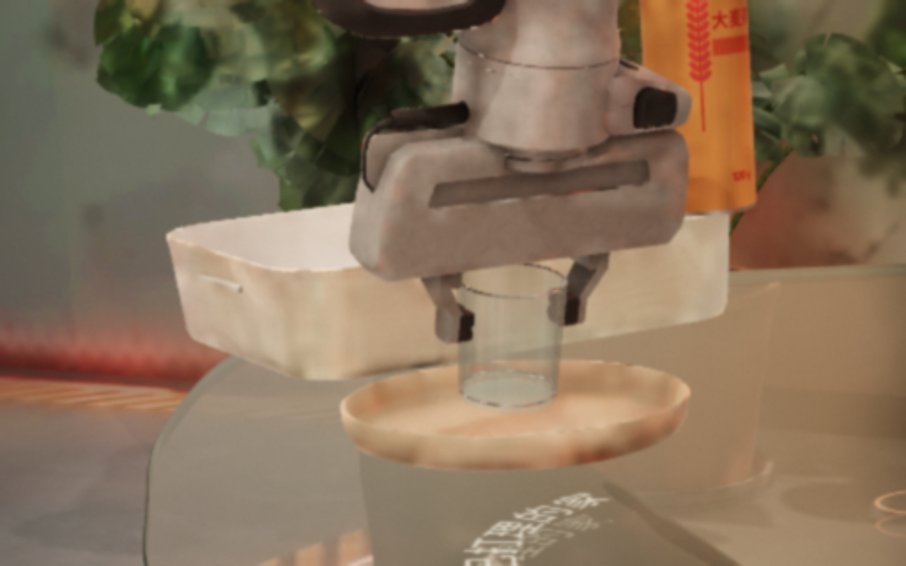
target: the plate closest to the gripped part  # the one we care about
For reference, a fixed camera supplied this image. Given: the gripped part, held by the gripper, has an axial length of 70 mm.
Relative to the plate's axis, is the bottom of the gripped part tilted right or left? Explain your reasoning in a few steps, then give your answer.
Bottom at (507, 396)
50 mm back along its center line: (510, 313)
If it were straight, that would be at (502, 309)
The difference has a component of 7.5 px right
At about 1.78 px/mm, that's 7.5 / 1.78 = 4.2 mm
Its back end leans asin(4.2 / 50) = 5° that way, so its bottom points left
Final answer: left
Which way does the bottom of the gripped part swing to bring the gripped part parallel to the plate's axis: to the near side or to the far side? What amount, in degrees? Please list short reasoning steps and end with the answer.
If it were straight, the gripped part would be seen about 77° from end-on
It's seen about 69° from end-on
Its back end leans 77 - 69 = 8° to the near side, so its bottom points to the far side
Final answer: 8 deg to the near side
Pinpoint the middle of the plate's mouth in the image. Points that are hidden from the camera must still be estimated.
(513, 396)
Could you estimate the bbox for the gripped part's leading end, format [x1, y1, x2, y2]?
[459, 379, 556, 414]
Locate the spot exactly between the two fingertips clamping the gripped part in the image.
(509, 332)
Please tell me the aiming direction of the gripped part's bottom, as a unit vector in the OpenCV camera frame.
[-0.03, 0.95, 0.32]
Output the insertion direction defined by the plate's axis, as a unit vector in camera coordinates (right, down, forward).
[0.06, 0.98, 0.18]
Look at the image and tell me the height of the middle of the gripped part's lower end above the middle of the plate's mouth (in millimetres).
5.1
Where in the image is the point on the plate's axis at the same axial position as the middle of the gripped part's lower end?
(513, 387)
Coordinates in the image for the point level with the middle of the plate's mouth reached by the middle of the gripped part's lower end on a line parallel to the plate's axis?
(508, 404)
